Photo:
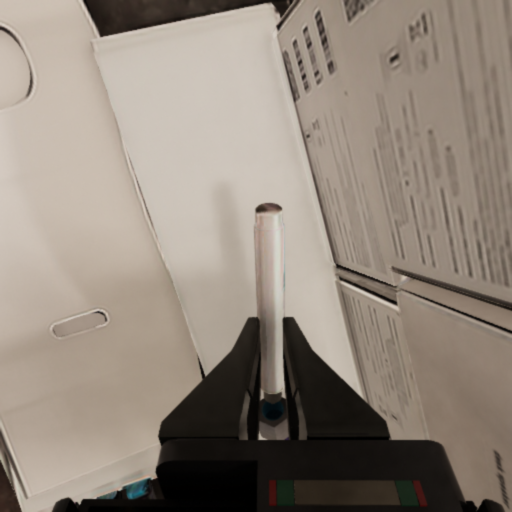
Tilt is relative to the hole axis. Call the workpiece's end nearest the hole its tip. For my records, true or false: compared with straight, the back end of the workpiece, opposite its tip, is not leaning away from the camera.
False
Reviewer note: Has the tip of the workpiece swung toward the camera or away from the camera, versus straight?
The tip has swung 13° toward the camera.
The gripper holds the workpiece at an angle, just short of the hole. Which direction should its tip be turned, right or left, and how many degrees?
Right, 7 degrees
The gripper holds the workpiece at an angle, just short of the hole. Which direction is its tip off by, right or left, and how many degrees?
Left, 7 degrees
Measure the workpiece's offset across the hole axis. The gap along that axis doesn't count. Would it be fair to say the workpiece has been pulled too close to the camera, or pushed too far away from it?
pushed
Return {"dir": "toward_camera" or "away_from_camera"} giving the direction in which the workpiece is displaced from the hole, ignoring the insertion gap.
{"dir": "away_from_camera"}
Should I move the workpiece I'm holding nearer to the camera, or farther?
I should move it nearer.
